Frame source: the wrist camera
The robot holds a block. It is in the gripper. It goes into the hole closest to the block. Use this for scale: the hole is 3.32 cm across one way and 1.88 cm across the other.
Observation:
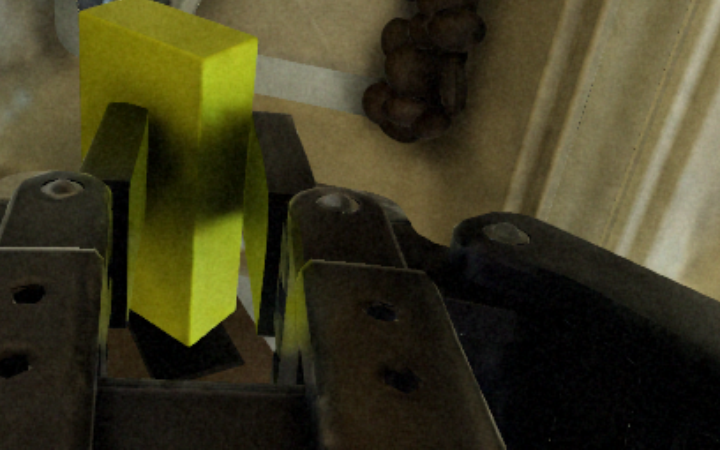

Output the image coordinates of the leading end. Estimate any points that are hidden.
(158, 295)
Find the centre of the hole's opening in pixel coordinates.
(172, 319)
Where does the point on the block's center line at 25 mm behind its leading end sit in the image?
(161, 190)
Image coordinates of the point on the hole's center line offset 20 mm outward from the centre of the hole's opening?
(174, 250)
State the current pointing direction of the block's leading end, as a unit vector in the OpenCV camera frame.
[-0.06, 0.90, 0.44]
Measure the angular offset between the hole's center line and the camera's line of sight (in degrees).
46.7
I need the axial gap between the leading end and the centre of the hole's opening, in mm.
20
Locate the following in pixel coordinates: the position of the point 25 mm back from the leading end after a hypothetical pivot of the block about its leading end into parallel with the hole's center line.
(161, 191)
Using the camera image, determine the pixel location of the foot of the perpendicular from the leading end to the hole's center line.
(174, 249)
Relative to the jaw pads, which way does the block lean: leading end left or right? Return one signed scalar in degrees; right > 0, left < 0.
0.3
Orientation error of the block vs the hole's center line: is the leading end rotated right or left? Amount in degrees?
0.3 deg left
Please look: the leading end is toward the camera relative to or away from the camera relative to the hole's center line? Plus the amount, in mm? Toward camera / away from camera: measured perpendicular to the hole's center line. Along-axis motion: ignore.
14 mm toward
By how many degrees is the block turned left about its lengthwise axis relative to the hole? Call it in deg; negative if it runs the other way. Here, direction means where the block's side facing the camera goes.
-27.8
